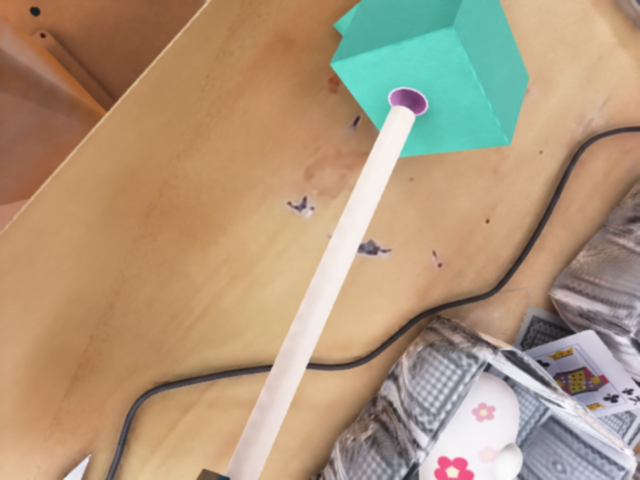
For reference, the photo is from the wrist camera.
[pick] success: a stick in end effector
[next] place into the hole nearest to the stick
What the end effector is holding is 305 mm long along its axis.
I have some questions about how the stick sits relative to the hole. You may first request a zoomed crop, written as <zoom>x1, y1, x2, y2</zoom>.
<zoom>340, 60, 470, 190</zoom>
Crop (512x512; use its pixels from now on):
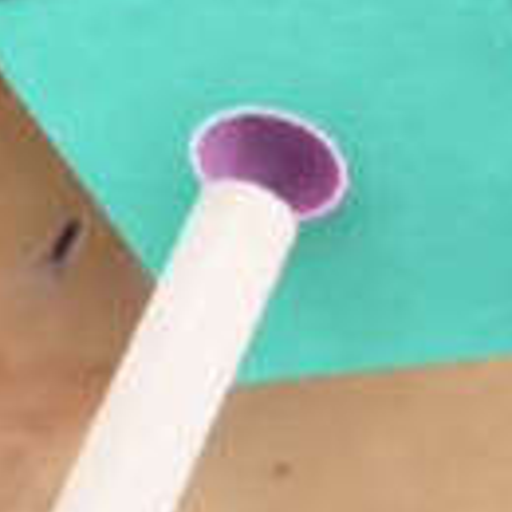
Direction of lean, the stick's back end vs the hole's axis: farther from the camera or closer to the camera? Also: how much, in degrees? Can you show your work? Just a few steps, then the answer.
If it were straight, the stick would be seen about 51° from end-on
It's seen about 57° from end-on
Its back end leans 57 - 51 = 6° farther from the camera, so its leading end points closer to the camera
=> Farther, 6 degrees
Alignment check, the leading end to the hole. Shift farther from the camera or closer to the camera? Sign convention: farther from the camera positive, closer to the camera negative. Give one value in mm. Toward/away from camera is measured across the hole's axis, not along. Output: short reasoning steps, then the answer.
Leading end at (247, 212), hole at (267, 165)
Gap along the axis ≈ 6.9 mm
Pushed straight in, it lands at (268, 162)
Its miss has a component of 3.7 px closer to the camera
Scale that way ≈ 6.51 px/mm
Offset = 3.7 / 6.51 = 0.6 mm
=> 0.6
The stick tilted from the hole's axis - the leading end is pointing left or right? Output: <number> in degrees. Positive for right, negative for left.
1
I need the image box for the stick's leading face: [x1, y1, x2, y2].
[198, 177, 297, 245]
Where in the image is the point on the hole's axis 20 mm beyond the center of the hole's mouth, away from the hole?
(208, 314)
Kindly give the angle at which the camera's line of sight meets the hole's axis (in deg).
50 degrees
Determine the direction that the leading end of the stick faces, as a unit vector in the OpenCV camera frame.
[0.39, -0.88, 0.27]
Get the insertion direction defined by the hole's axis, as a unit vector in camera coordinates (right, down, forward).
[0.37, -0.86, 0.36]
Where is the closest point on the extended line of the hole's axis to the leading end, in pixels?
(247, 216)
